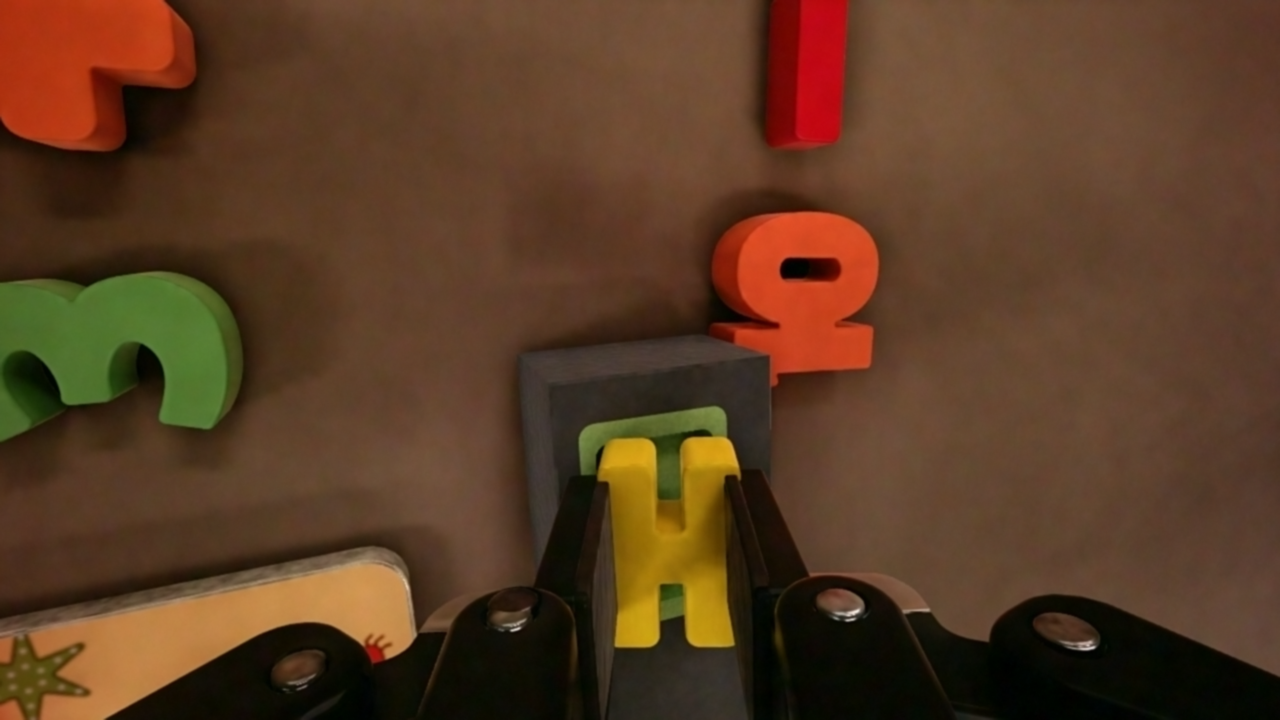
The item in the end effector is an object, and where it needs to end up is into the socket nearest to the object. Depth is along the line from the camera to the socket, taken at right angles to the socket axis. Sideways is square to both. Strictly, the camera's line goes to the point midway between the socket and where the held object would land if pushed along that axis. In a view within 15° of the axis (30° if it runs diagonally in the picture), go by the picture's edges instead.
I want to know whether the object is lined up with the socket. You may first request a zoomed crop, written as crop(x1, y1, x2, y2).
crop(420, 320, 820, 720)
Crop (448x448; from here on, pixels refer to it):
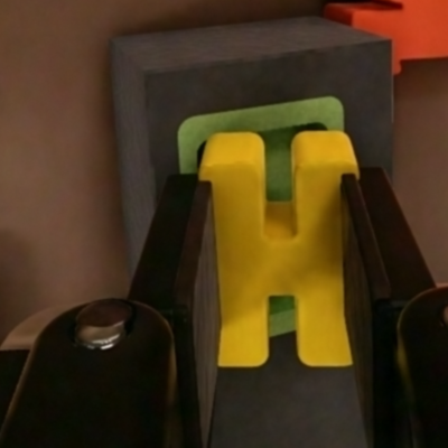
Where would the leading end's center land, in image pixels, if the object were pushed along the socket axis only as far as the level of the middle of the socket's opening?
(266, 213)
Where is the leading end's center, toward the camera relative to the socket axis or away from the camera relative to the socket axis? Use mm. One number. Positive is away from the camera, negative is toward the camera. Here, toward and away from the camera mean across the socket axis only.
-2
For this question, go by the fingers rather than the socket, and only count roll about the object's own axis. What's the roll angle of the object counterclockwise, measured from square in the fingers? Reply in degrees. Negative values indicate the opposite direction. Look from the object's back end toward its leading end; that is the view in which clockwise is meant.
-2
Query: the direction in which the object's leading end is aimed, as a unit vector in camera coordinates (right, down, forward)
[0.03, -0.21, 0.98]
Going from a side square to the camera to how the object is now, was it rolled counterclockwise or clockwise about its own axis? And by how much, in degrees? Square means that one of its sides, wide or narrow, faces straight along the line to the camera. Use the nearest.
0 degrees
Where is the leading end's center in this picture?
(280, 227)
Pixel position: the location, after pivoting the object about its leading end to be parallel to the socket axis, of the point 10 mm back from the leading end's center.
(306, 254)
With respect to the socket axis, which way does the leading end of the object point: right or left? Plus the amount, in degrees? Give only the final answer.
right, 18 degrees
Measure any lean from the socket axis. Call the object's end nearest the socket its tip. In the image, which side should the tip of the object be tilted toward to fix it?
Left
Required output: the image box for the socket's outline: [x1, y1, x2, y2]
[196, 120, 332, 330]
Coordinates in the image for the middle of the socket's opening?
(268, 225)
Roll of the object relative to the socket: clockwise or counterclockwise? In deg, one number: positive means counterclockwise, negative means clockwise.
-1
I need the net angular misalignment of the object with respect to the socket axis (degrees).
22 degrees
